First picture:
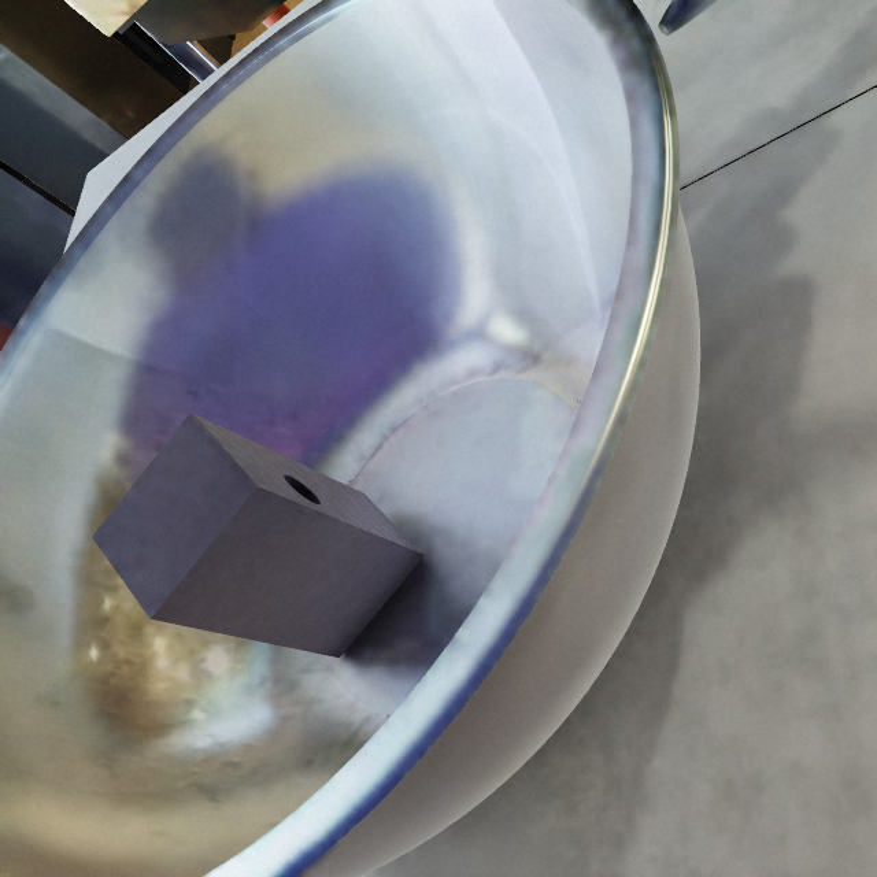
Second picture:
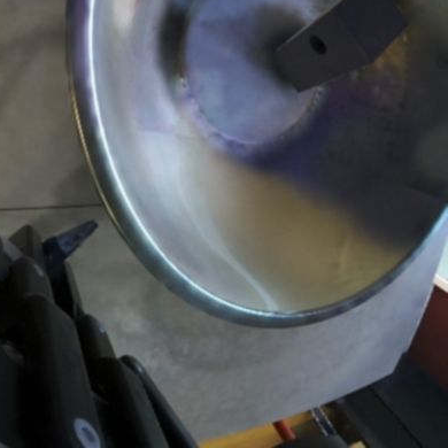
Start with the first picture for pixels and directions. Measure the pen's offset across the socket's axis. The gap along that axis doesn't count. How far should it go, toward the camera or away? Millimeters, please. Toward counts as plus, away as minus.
-3.6 mm

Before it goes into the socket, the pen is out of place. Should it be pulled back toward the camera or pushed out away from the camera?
Pushed out

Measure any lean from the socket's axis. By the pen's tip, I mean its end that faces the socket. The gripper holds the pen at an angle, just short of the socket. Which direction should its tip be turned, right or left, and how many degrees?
Right, 4 degrees

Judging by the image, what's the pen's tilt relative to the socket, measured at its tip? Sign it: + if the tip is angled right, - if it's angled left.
-4°

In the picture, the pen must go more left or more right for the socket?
More right

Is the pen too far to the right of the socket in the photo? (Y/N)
N

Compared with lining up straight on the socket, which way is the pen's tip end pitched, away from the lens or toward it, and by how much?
Toward the lens, 3°
